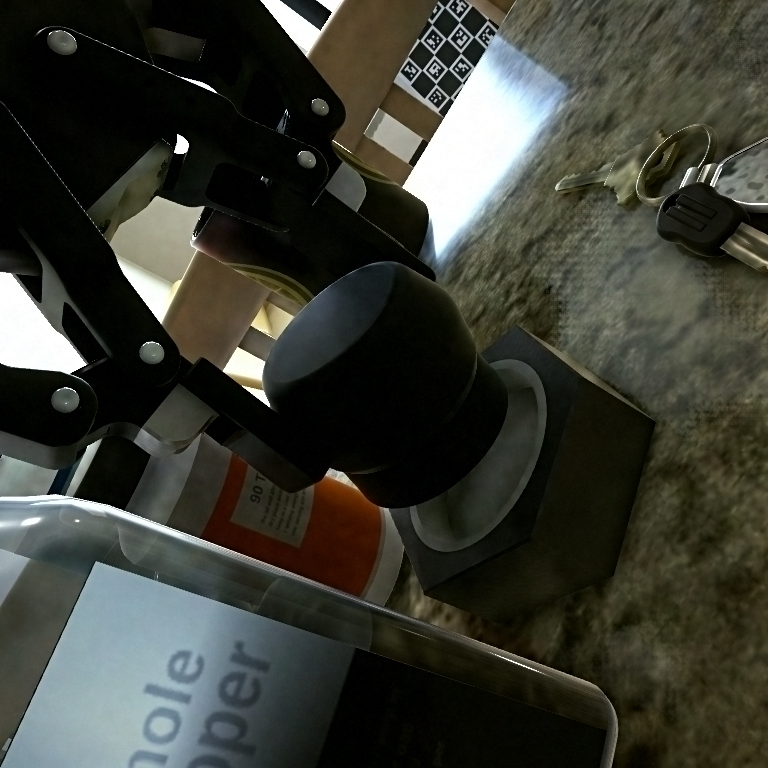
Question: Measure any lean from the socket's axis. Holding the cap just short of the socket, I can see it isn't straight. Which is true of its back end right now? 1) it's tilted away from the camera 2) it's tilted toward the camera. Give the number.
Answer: 2
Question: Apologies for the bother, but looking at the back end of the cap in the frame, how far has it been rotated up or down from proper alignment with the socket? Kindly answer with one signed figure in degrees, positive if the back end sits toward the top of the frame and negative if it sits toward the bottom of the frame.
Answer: +17°
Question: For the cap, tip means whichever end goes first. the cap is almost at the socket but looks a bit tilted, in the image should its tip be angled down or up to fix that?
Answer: its tip should be angled up.
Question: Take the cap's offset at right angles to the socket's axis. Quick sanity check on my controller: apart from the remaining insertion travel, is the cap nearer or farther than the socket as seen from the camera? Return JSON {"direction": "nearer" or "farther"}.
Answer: {"direction": "farther"}
